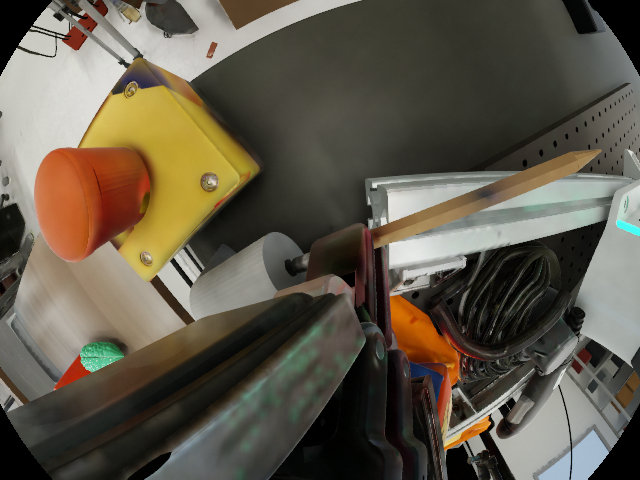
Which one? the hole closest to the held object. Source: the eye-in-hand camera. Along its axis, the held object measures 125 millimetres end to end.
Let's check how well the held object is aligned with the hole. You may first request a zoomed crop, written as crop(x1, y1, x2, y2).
crop(240, 210, 340, 310)
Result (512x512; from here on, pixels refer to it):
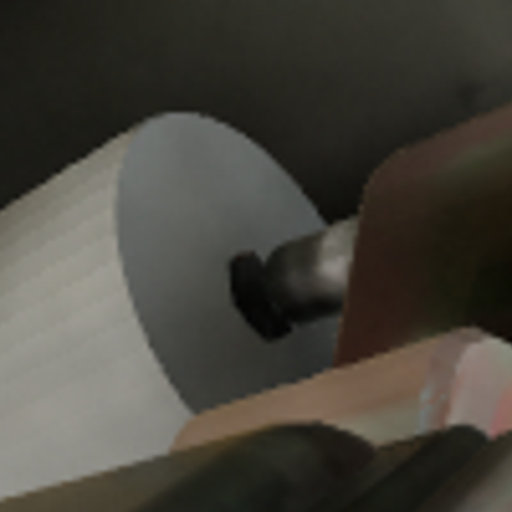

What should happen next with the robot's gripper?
Tilt the held object's back end 6.1° up in the image and 6.9° away from the camera, pivoting on its leading end. Shift the held object 1.9 mm towards the camera. Then slide it straight in.

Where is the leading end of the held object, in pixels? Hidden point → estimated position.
(287, 287)

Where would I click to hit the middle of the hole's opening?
(260, 296)

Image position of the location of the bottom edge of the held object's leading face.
(303, 327)

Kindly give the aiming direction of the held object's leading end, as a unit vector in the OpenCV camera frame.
[-0.81, 0.32, 0.48]

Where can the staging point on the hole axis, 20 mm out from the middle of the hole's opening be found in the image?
(475, 187)

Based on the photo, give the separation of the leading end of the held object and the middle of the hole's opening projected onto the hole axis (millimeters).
1.5 mm

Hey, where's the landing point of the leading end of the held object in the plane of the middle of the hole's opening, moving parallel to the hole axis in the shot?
(272, 294)
